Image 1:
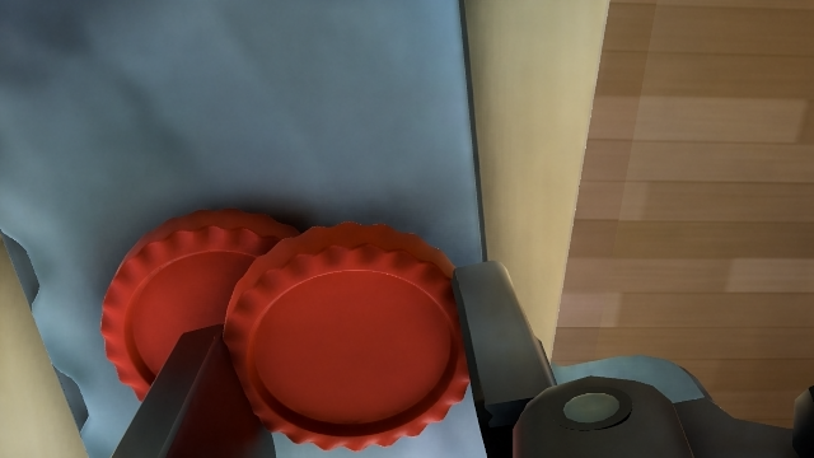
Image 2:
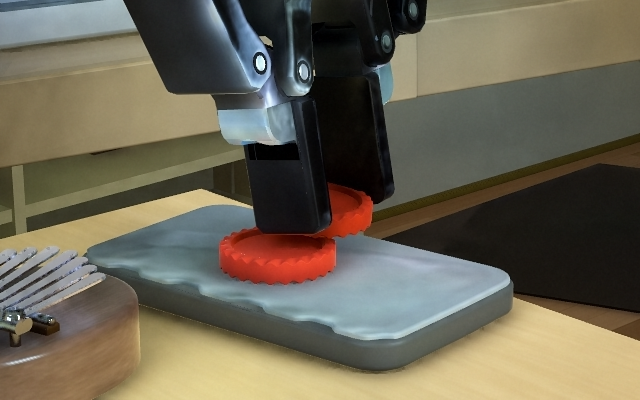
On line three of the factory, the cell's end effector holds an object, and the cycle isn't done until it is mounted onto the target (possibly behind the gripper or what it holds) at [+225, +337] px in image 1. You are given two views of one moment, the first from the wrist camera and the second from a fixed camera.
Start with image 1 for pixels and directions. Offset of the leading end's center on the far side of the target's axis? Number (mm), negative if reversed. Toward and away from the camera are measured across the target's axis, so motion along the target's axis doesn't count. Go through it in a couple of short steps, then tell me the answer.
Image 1: leading end at (352, 327), target at (225, 337)
Image 2: leading end at (314, 219), target at (277, 242)
Let g be the gap along the axis, d the offset away from image 1's camera, and s the offset to the right in image 1
s ≈ 16.2 mm
In image 1 it looks -4.5 mm out along the axis: 0.57 g + 0.82 d - 0.11 s = -4.5
In image 2 it looks 6.5 mm out along the axis: 0.95 g - 0.27 d + 0.18 s = 6.5
Solving: g = 2.4 mm, d = -5.0 mm
Final answer: -5.0
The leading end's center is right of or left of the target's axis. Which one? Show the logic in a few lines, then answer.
Leading end at (352, 327), target at (225, 337)
Gap along the axis ≈ 2.3 mm
Pushed straight on, it lands at (351, 317)
Its miss has a component of 123.8 px right
Scale that way ≈ 7.66 px/mm
Offset = 123.8 / 7.66 = 16.2 mm
Final answer: right
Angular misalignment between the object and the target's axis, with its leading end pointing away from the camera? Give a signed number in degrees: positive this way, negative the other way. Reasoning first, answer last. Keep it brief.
Leading end at (352, 327)
10 mm back along its center line: (354, 378)
If it were straight, that would be at (352, 373)
The difference has a component of 4.9 px farther from the camera
At about 6.96 px/mm, that's 4.9 / 6.96 = 0.7 mm
Its rear end leans asin(0.7 / 10) = 4° that way, so its leading end points closer to the camera
Final answer: -4
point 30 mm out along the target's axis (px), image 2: (276, 136)
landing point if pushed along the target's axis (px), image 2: (314, 226)
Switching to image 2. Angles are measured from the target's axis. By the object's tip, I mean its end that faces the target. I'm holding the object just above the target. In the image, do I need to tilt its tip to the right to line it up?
Yes
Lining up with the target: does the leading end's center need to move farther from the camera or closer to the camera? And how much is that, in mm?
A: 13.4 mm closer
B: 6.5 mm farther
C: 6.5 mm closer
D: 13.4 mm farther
A
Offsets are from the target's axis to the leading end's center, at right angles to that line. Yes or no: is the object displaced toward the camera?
No
